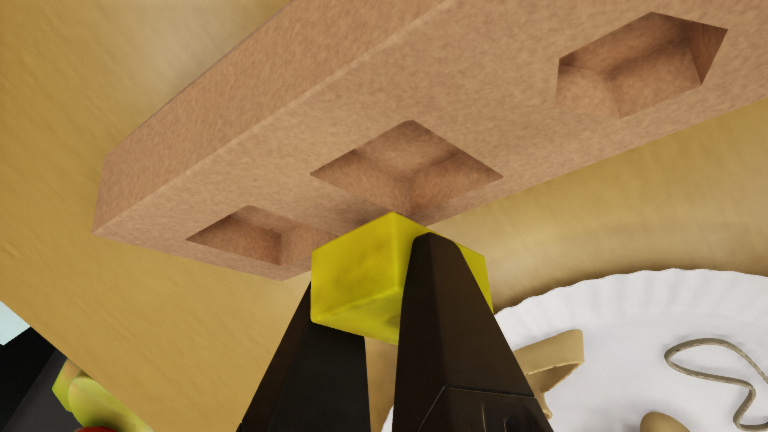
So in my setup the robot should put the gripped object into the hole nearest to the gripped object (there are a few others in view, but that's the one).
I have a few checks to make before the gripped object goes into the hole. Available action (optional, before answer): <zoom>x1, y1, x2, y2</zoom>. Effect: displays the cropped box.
<zoom>270, 50, 620, 400</zoom>
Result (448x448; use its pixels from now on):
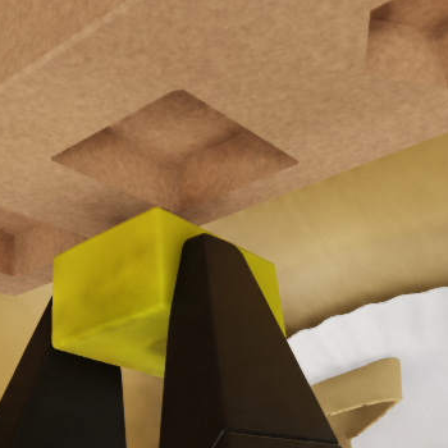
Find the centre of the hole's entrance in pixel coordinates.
x=177, y=160
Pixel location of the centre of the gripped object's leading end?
x=165, y=258
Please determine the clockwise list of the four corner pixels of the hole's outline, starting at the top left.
x=45, y=158, x=179, y=87, x=302, y=162, x=175, y=213
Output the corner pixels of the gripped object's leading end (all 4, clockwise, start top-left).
x=49, y=253, x=157, y=202, x=278, y=262, x=171, y=300
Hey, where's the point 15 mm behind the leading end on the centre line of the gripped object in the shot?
x=165, y=336
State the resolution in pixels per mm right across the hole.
5.9
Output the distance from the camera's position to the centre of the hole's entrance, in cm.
12.7 cm
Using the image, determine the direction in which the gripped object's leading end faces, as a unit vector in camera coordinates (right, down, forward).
[0.01, -0.88, 0.48]
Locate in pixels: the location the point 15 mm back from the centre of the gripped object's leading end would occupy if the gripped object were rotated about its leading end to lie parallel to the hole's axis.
x=170, y=338
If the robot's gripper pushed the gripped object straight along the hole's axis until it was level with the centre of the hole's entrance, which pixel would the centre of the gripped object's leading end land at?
x=161, y=199
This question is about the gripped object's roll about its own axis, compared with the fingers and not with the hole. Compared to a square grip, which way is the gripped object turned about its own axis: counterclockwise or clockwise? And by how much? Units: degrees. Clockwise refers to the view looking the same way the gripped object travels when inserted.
Counterclockwise, 3°
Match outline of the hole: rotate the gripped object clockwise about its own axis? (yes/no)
Yes
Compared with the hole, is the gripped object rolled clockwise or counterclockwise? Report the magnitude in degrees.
Counterclockwise, 3°
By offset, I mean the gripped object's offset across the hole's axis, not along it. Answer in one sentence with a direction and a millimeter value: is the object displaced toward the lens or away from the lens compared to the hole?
It is displaced 15.3 mm away from the lens.
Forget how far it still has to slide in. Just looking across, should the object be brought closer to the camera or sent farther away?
closer
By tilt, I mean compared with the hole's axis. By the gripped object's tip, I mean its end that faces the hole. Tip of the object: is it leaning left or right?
Right.
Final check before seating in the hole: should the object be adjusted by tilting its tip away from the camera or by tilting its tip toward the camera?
It should be adjusted by tilting its tip 4° toward the camera.
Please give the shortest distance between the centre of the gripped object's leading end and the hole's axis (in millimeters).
15.7 mm
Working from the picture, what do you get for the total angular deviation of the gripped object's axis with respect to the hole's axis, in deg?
5°
